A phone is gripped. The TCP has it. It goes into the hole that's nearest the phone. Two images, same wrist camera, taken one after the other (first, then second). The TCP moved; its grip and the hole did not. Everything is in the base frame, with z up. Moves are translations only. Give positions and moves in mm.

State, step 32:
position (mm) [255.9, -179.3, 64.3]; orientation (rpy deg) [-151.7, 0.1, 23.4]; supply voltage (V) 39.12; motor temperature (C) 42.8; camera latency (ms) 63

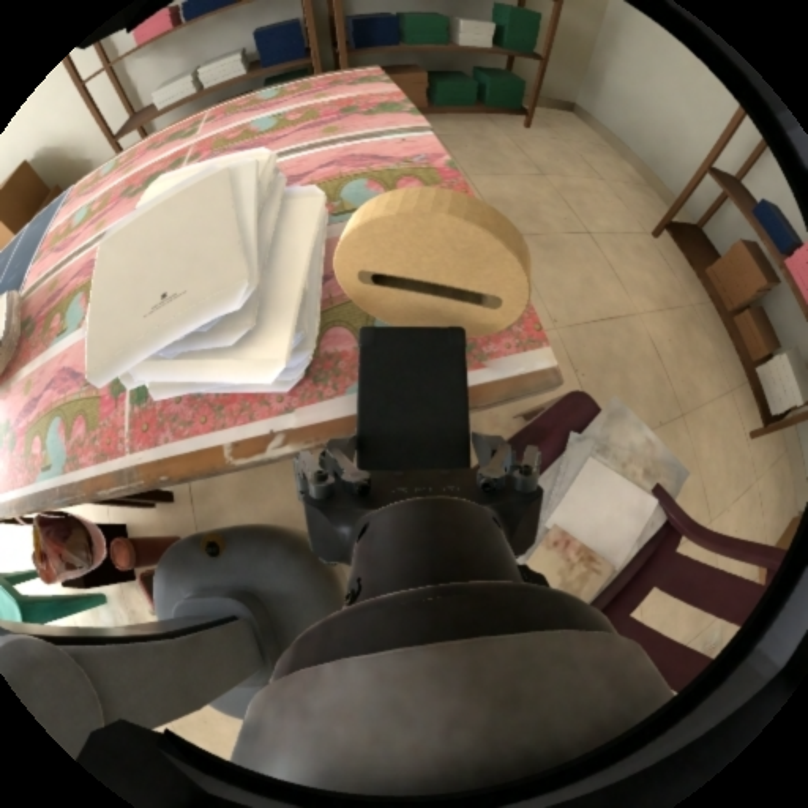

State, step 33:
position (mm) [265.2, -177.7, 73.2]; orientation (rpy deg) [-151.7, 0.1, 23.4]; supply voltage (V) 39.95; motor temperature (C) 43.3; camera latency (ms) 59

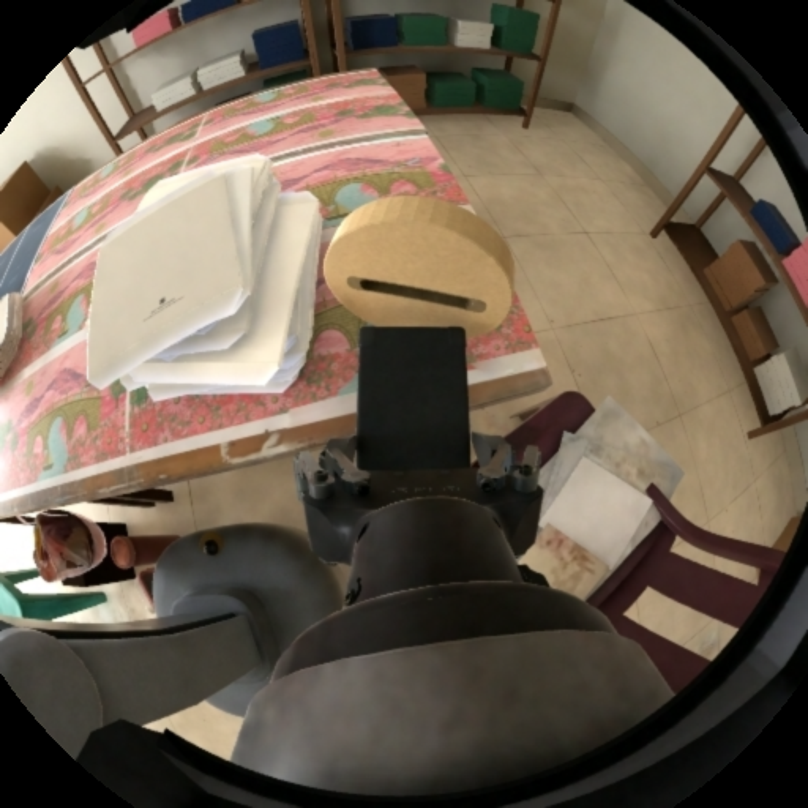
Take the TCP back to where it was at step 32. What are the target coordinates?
[255.9, -179.3, 64.3]
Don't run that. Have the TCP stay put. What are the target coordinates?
[265.2, -177.7, 73.2]
